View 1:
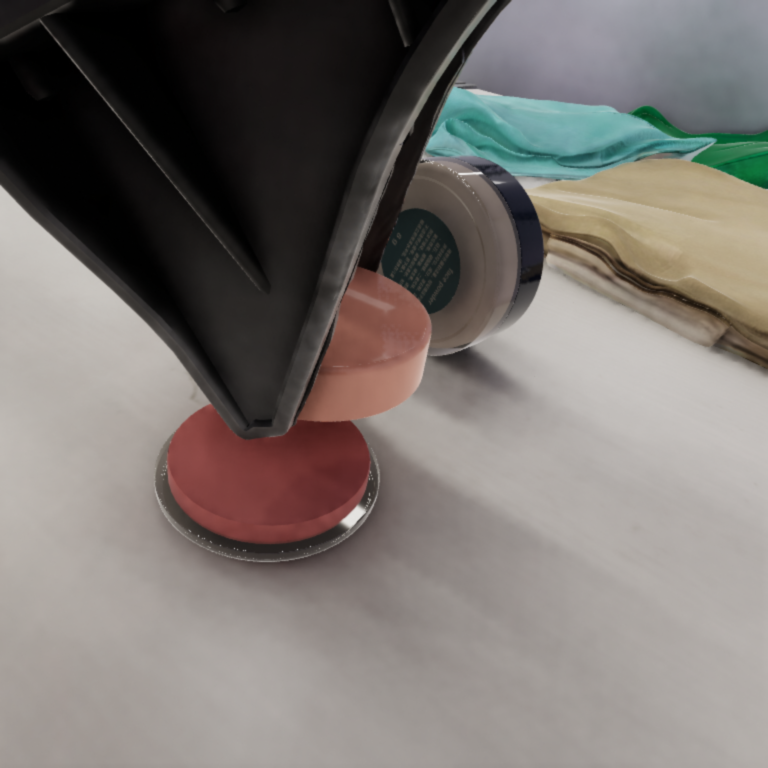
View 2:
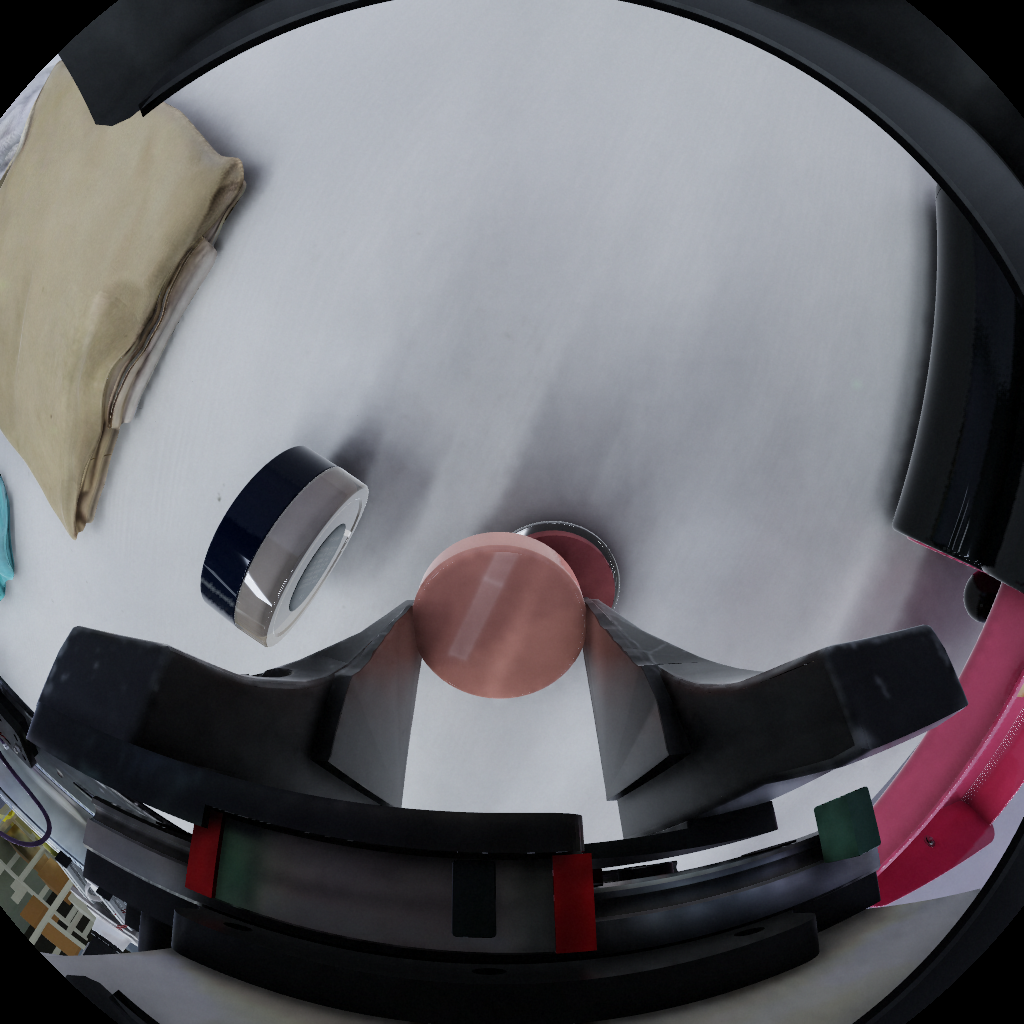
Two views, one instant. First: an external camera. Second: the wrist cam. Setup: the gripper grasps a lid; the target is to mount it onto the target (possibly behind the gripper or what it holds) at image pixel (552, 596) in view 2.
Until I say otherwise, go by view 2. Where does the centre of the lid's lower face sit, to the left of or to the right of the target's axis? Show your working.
Leading end at [499, 611], target at [552, 596]
Gap along the axis ≈ 17.7 mm
Pushed straight on, it lands at [500, 589]
Its miss has a component of 51.1 px left
Scale that way ≈ 2.68 px/mm
Offset = 51.1 / 2.68 = 19.1 mm
Final answer: left
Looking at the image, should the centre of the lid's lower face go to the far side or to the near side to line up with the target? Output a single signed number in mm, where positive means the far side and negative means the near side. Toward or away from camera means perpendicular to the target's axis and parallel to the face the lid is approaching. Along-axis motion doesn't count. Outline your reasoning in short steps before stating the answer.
View 2: leading end at [499, 611], target at [552, 596]
View 1: leading end at [314, 351], target at [272, 448]
Let g be the gap along the axis, d the offset away from view 2's camera, and s the offset to the right in view 2
s ≈ -19.0 mm
In view 2 it looks 1.4 mm out along the axis: 0.44 g + 0.89 d + 0.12 s = 1.4
In view 1 it looks 24.8 mm out along the axis: 0.75 g + 0.15 d - 0.65 s = 24.8
Solving: g = 17.5 mm, d = -4.5 mm
Final answer: +4.5
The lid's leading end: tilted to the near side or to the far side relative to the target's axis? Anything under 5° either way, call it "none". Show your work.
If it were straight, the lid would be seen about 28° from end-on
It's seen about 27° from end-on
Its tail end leans 28 - 27 = 1° to the near side, so its leading end points to the far side
Final answer: none
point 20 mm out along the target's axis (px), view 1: [276, 381]
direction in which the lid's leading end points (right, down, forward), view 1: [-0.16, 0.81, 0.57]
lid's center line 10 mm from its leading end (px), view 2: [499, 625]
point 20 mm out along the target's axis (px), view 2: [557, 621]
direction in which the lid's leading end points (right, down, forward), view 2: [-0.01, -0.25, 0.97]
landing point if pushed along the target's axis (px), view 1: [308, 407]
